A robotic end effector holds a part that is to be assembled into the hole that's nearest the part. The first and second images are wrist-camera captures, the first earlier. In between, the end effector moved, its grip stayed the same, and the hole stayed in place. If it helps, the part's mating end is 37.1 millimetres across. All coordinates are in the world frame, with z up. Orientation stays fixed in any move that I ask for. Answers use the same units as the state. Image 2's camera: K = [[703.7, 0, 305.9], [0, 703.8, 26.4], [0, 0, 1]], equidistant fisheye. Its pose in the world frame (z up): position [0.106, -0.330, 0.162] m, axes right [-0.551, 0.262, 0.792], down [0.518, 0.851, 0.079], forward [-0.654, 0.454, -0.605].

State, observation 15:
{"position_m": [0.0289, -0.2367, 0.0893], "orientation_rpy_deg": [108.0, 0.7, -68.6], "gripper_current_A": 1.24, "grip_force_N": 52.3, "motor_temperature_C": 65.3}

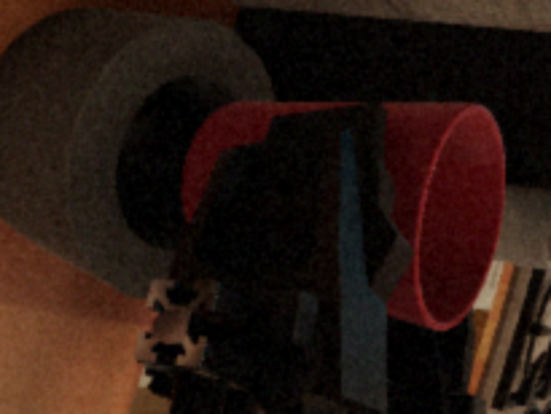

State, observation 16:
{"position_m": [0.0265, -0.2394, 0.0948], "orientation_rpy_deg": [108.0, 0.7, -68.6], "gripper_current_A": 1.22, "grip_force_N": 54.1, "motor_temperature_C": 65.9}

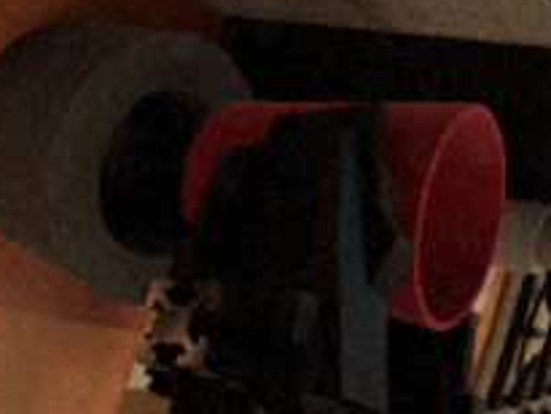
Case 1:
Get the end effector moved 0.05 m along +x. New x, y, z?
[0.0765, -0.2394, 0.0948]
